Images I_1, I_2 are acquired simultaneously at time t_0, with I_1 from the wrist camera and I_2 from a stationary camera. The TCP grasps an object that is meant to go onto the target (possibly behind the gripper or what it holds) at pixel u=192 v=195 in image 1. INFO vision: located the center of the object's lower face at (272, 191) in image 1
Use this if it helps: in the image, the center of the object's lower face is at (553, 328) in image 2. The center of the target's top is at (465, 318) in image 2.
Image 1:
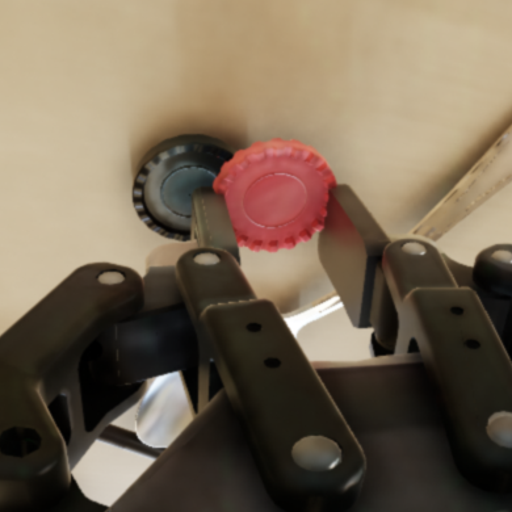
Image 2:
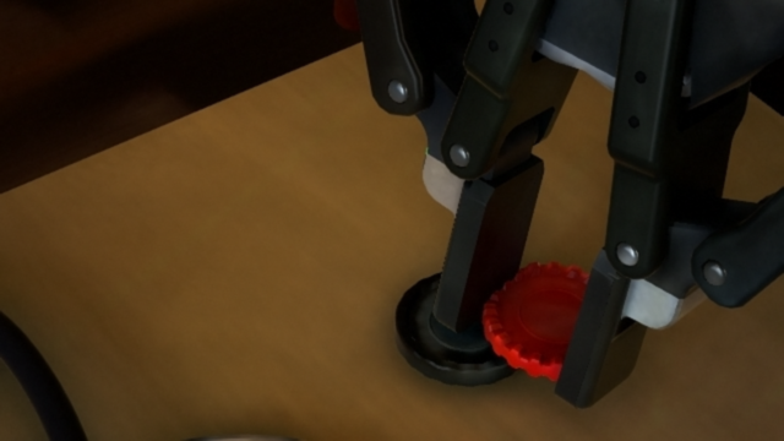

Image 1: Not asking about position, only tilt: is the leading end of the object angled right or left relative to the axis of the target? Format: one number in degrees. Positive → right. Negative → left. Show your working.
Leading end at (272, 191)
10 mm back along its center line: (280, 214)
If it were straight, that would be at (280, 214)
The difference has a component of 0.5 px right
At about 4.1 px/mm, that's 0.5 / 4.1 = 0.1 mm
Its back end leans asin(0.1 / 10) = 1° that way, so its leading end points left
Answer: -1
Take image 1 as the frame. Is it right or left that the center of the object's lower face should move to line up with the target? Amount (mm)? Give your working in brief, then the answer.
Leading end at (272, 191), target at (192, 195)
Gap along the axis ≈ 7.5 mm
Pushed straight on, it lands at (267, 176)
Its miss has a component of 78.0 px right
Scale that way ≈ 3.77 px/mm
Offset = 78.0 / 3.77 = 20.7 mm
Answer: left, 20.7 mm
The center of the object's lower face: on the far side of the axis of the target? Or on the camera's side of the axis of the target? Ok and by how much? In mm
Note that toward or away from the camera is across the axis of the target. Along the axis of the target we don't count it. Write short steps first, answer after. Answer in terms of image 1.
Image 1: leading end at (272, 191), target at (192, 195)
Image 2: leading end at (553, 328), target at (465, 318)
Let g be the gap along the axis, d the offset away from image 1's camera, and s the offset to the right in image 1
s ≈ 20.7 mm
In image 1 it looks 2.0 mm out along the axis: 0.57 g + 0.82 d - 0.08 s = 2.0
In image 2 it looks 0.5 mm out along the axis: 0.69 g - 0.68 d - 0.25 s = 0.5
Solving: g = 7.5 mm, d = -0.7 mm
Answer: camera's side, 0.7 mm
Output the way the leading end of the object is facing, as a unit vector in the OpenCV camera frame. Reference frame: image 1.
[-0.05, -0.51, 0.86]
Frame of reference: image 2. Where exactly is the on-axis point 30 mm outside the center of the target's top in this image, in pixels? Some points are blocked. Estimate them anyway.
(477, 223)
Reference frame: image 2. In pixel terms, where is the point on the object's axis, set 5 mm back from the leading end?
(556, 312)
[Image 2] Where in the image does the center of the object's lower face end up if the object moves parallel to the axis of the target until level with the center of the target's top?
(549, 350)
